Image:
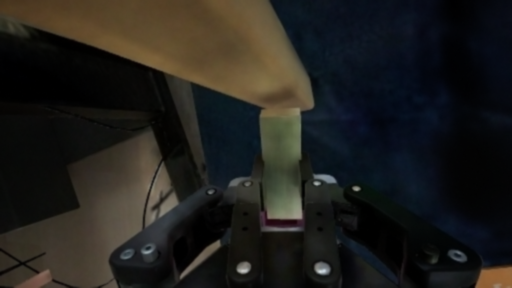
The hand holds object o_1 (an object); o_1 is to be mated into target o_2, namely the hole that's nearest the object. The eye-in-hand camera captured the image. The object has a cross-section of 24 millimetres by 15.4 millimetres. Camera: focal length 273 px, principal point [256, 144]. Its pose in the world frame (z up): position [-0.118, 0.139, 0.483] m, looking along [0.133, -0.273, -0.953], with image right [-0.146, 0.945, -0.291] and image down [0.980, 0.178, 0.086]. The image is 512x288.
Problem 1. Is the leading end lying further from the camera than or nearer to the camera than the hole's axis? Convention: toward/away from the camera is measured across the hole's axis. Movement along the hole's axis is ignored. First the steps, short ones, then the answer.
Leading end at [284, 212], hole at [281, 217]
Gap along the axis ≈ 6.9 mm
Pushed straight in, it lands at [285, 219]
Its miss has a component of 2.5 px nearer to the camera
Scale that way ≈ 0.91 px/mm
Offset = 2.5 / 0.91 = 2.7 mm
Answer: Nearer
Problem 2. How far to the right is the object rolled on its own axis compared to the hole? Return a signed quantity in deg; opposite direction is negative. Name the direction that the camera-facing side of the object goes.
-5
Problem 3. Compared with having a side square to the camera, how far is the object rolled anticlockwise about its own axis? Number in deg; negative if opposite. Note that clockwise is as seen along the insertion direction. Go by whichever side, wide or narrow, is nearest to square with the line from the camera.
-3
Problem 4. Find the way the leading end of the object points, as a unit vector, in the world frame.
[0.93, 0.13, -0.34]
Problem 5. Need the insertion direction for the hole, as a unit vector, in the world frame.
[0.93, 0.13, -0.34]
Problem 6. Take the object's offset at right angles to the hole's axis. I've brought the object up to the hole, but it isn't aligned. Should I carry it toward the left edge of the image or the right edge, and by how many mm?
The left edge, 2.8 mm
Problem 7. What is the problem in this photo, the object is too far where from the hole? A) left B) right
B
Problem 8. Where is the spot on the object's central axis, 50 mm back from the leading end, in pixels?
[281, 149]
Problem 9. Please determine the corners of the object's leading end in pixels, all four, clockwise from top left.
[269, 205], [301, 205], [302, 219], [267, 219]
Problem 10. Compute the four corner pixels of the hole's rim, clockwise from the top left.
[264, 211], [296, 209], [299, 224], [264, 225]
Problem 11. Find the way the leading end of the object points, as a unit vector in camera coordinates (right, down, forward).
[0.08, 0.91, 0.41]
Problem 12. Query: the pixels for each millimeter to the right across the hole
1.4
